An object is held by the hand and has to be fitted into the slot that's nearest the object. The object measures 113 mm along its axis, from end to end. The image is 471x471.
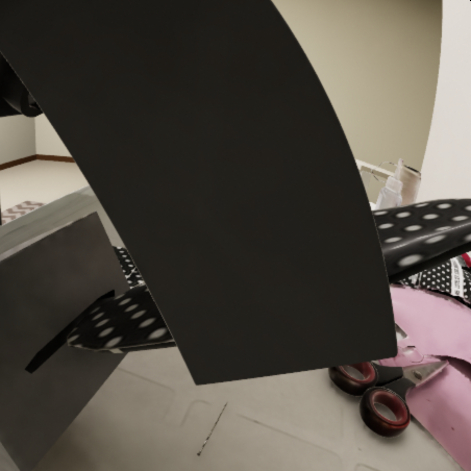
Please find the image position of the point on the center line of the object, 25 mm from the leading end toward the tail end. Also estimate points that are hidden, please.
[155, 300]
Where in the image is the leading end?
[80, 323]
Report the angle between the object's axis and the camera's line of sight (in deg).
48
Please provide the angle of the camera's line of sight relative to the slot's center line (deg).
50
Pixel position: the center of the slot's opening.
[77, 324]
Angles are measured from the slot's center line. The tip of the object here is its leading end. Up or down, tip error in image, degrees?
Down 5°
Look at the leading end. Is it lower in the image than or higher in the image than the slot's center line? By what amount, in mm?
0.0 mm
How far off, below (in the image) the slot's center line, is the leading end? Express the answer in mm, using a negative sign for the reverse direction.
0.0
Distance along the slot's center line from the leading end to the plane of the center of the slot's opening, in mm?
1.3 mm
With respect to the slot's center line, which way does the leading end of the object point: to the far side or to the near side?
Far side
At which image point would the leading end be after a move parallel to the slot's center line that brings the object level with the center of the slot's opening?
[76, 324]
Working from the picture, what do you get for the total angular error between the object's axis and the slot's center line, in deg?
5
